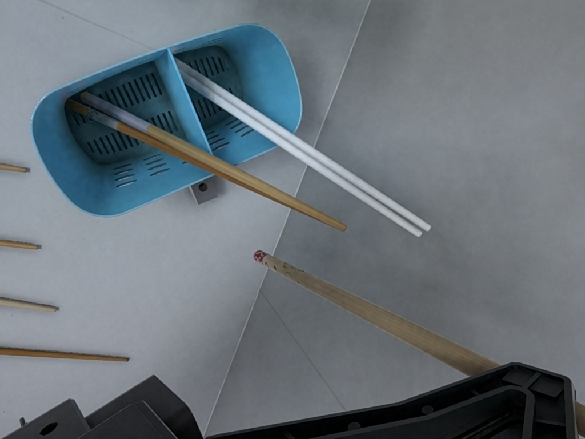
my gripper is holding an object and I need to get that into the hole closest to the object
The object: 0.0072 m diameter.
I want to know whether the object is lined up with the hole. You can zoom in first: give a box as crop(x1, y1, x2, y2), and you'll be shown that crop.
crop(160, 170, 290, 300)
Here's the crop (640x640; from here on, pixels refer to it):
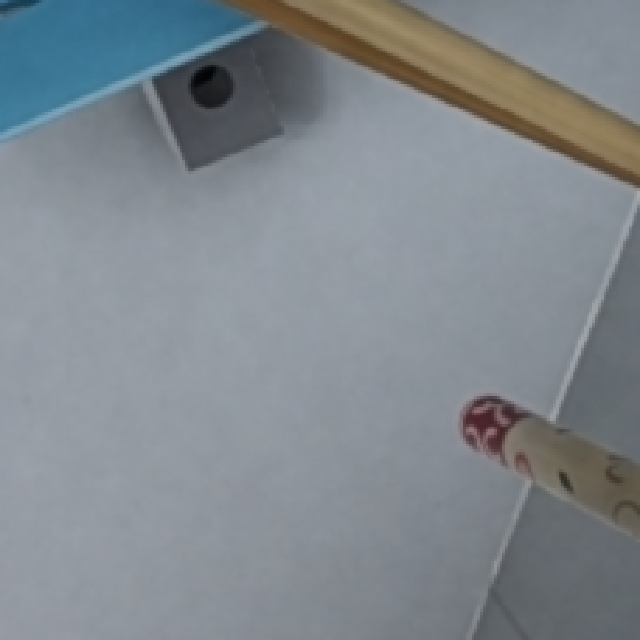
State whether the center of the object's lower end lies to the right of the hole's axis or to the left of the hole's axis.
Right
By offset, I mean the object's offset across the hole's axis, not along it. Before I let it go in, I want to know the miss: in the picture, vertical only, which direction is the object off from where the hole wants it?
Down
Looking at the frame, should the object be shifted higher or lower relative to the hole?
Higher
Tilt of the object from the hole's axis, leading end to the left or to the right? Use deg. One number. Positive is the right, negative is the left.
-4
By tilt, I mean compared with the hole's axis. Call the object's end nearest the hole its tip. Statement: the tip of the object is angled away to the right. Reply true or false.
false
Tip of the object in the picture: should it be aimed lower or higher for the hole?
higher
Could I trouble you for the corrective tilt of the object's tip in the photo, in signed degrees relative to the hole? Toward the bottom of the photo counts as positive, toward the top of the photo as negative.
-11°
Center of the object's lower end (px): [482, 421]
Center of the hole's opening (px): [211, 86]
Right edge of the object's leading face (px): [509, 416]
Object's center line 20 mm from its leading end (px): [546, 454]
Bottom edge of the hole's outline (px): [213, 108]
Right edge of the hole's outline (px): [234, 84]
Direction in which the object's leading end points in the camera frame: [-0.45, -0.12, 0.89]
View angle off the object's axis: 25°
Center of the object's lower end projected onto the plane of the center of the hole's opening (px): [224, 99]
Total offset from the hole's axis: 3.5 mm
